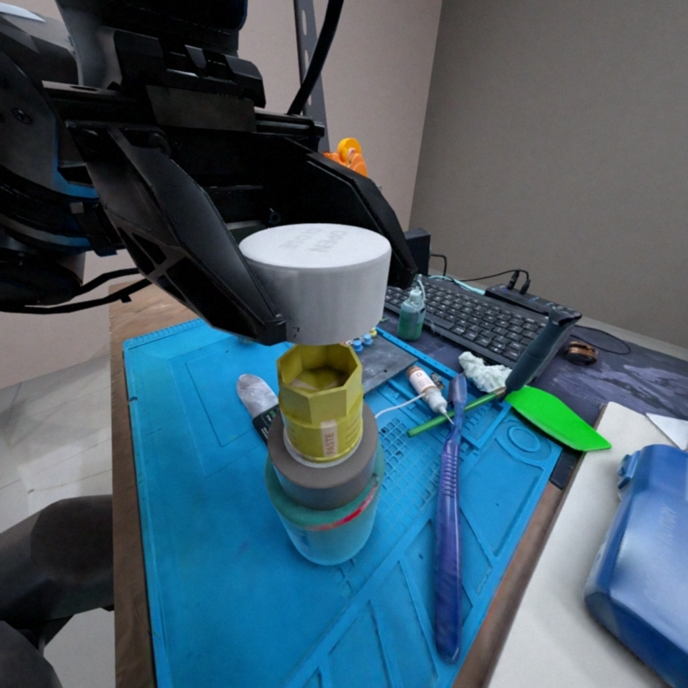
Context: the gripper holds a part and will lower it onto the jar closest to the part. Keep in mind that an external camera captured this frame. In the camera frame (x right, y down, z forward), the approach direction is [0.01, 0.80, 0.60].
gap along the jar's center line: 24 mm
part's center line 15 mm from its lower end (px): (316, 250)
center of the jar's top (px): (318, 363)
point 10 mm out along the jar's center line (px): (316, 339)
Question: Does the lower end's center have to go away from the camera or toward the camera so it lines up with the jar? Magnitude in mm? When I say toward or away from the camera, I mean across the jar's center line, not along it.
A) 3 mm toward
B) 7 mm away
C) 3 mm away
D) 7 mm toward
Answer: C
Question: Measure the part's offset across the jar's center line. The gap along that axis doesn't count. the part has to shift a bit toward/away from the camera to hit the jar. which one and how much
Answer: away, 3 mm
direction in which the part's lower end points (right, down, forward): [-0.02, 0.78, 0.63]
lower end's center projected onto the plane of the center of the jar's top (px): (324, 368)
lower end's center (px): (320, 306)
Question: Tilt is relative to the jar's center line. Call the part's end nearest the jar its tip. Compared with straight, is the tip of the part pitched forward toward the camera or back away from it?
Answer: The tip is pitched back away from the camera.
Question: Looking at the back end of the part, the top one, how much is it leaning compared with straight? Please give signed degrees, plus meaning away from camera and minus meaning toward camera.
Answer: -2°
